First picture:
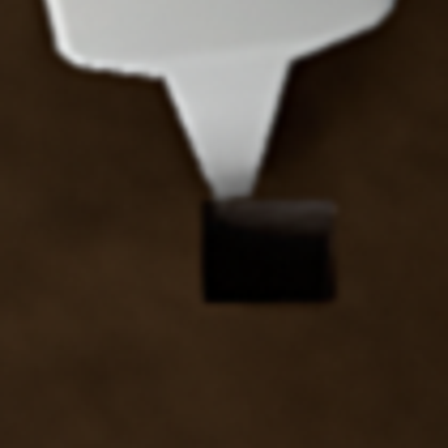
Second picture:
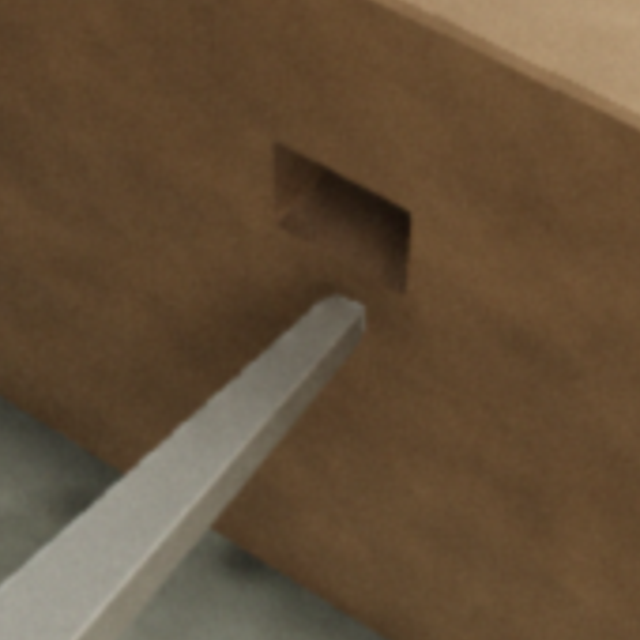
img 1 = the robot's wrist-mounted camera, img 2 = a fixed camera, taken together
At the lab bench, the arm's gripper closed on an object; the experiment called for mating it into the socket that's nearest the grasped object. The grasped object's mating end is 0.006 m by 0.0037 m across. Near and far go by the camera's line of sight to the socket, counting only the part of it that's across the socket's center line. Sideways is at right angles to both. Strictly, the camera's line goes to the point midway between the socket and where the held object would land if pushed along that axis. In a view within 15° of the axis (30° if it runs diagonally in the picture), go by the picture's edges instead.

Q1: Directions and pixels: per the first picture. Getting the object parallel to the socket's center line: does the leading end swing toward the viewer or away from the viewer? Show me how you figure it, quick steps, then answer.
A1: If it were straight, the object would be seen about 16° from end-on
It's seen about 11° from end-on
Its rear end leans 16 - 11 = 5° toward the viewer, so its leading end points away from the viewer
So: toward

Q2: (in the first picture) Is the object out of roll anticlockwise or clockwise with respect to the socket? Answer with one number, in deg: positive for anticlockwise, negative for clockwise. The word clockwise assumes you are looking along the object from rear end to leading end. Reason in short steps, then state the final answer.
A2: Across its leading end, its midline runs from [213, 185] to [248, 181]
Matched to the socket, that would run from [213, 183] to [249, 183]
So it's rolled about 7° anticlockwise
So: 7

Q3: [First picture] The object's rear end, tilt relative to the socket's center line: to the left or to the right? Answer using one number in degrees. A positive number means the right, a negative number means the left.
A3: -1

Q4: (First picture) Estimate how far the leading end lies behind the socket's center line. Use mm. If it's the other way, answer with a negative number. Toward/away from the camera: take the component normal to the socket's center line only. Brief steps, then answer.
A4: The first picture: leading end at [231, 183], socket at [268, 251]
The second picture: leading end at [350, 311], socket at [339, 218]
Let g be the gap along the axis, d the offset away from the first picture's camera, and s the offset to the right in the first picture
s ≈ -2.9 mm
In the first picture it looks 4.9 mm out along the axis: 0.25 g + 0.97 d + 0.02 s = 4.9
In the second picture it looks 3.7 mm out along the axis: 0.84 g + 0.5 d + 0.22 s = 3.7
Solving: g = 2.5 mm, d = 4.5 mm
So: 4.5
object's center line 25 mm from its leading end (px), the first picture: [226, 115]
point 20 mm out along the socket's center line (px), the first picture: [271, 178]
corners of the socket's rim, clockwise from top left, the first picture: [200, 200], [334, 200], [336, 302], [201, 302]
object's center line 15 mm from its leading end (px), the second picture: [206, 462]
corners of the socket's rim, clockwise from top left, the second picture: [272, 139], [411, 212], [405, 296], [273, 223]
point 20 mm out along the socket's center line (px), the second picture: [136, 433]
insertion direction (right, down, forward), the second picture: [0.60, -0.64, 0.48]
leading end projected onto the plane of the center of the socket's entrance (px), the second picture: [374, 285]
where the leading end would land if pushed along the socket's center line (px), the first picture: [231, 193]
